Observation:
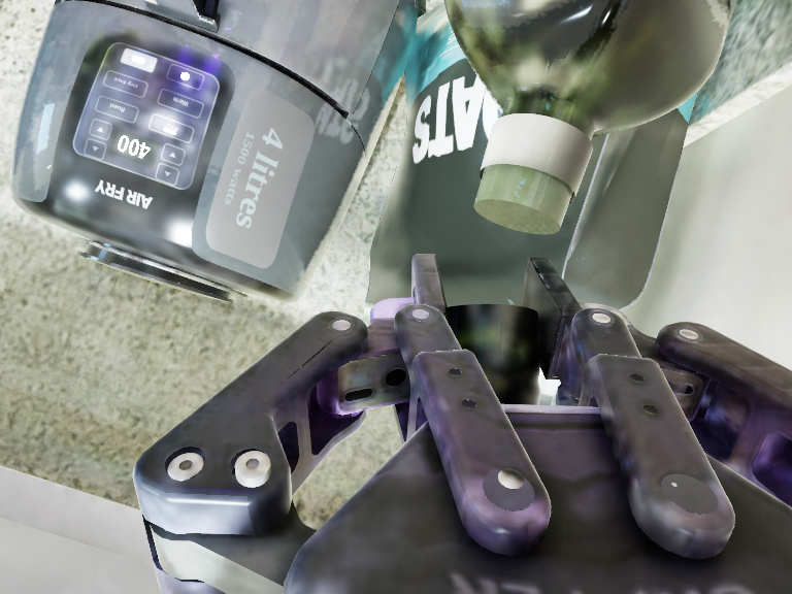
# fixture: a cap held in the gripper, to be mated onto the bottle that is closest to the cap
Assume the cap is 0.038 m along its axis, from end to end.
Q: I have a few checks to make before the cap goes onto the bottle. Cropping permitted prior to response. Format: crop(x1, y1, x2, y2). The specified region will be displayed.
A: crop(400, 90, 720, 410)
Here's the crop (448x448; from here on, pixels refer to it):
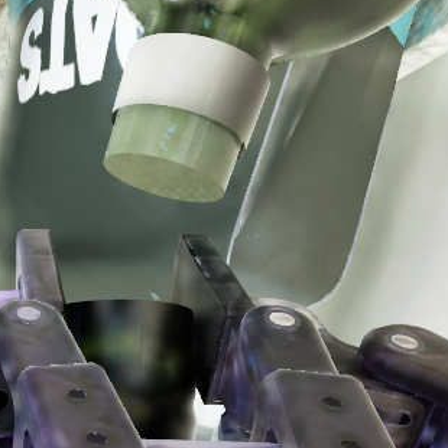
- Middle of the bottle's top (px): (162, 178)
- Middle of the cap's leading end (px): (118, 314)
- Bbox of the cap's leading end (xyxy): [45, 299, 193, 326]
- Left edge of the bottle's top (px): (102, 161)
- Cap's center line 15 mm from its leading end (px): (119, 386)
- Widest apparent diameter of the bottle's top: 126 px
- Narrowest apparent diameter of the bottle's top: 37 px
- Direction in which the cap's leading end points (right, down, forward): [0.03, -0.98, 0.22]
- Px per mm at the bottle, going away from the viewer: 1.4
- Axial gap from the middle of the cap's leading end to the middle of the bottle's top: 32 mm
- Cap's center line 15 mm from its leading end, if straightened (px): (96, 382)
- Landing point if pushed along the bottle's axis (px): (164, 171)
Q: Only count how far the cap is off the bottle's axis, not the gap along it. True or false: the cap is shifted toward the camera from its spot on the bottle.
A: True
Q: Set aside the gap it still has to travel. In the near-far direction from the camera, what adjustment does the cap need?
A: Move it farther from the camera.
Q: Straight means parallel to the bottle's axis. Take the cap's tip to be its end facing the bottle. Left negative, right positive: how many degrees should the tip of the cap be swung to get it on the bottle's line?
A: 18°
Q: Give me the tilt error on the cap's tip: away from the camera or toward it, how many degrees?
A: Away from the camera, 5°
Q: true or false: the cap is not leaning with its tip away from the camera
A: false
